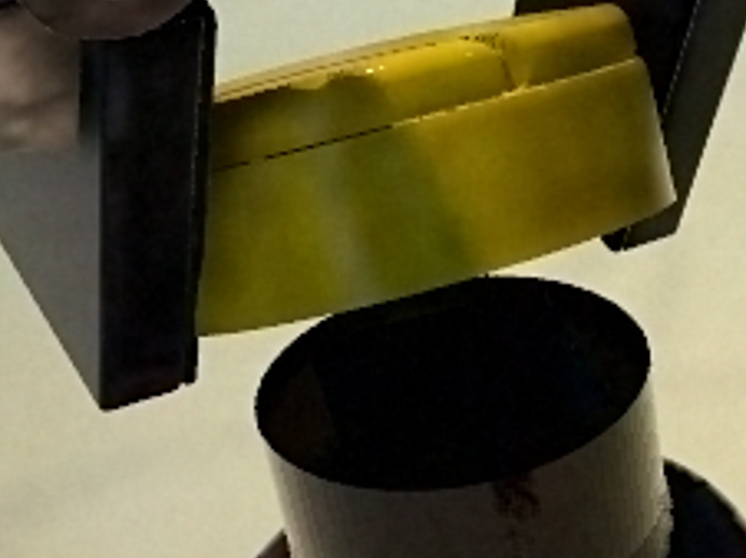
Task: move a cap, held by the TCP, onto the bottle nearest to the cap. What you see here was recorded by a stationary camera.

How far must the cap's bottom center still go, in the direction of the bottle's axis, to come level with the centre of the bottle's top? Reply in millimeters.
10.5 mm
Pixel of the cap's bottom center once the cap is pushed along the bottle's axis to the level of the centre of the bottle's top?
[456, 370]
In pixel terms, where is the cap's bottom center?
[435, 260]
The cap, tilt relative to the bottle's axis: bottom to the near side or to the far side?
Near side
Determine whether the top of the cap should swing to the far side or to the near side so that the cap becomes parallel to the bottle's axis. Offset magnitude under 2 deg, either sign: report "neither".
Near side
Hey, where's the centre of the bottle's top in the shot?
[455, 373]
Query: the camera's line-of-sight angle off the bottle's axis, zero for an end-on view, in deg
58 deg
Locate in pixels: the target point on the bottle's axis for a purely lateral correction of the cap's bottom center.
[434, 262]
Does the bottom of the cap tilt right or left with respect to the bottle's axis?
Right
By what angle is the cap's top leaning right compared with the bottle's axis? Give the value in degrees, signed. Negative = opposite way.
-6
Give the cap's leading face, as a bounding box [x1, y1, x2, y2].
[183, 193, 676, 336]
